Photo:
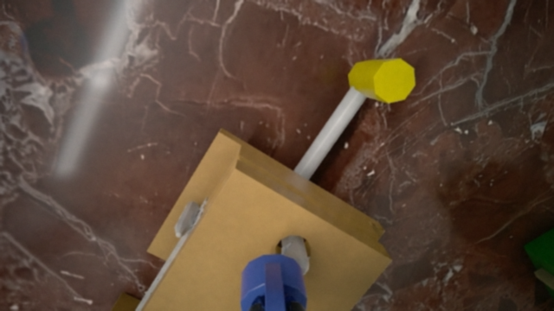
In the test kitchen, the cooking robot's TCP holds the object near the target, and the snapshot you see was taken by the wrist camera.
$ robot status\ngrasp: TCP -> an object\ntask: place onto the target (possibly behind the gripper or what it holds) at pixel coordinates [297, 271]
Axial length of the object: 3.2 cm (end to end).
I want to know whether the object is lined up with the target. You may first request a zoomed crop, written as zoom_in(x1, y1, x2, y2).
zoom_in(220, 181, 350, 311)
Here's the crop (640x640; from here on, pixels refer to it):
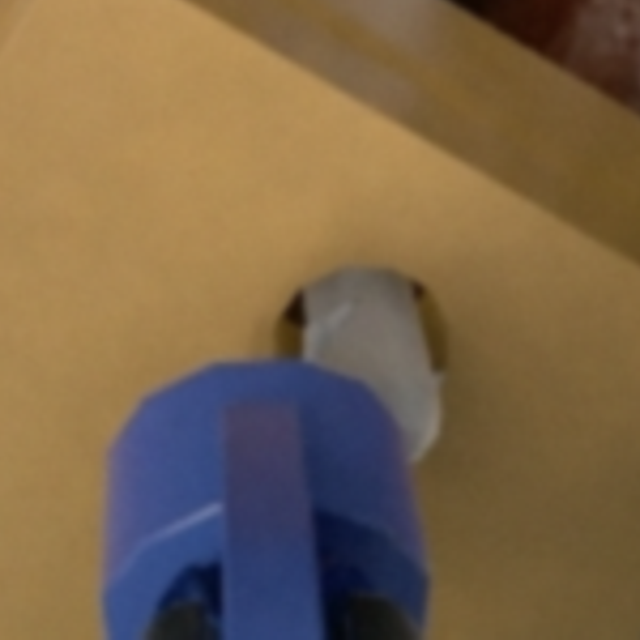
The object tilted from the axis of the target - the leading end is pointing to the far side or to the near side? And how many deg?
Near side, 12°
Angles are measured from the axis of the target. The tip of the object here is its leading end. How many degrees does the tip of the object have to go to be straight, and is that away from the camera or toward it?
12°, away from the camera
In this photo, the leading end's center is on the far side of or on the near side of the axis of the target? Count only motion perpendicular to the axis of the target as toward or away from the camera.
Near side
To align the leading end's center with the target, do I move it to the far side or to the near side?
Far side
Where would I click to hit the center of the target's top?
[384, 444]
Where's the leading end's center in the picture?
[258, 463]
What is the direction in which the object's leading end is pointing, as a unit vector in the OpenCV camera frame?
[-0.06, -0.47, 0.88]
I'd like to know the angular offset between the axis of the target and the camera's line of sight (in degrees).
37°
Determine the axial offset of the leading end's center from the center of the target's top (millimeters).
2.3 mm
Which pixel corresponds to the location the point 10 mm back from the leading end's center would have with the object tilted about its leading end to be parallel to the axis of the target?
[263, 562]
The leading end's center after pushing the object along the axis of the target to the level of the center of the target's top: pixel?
[257, 442]
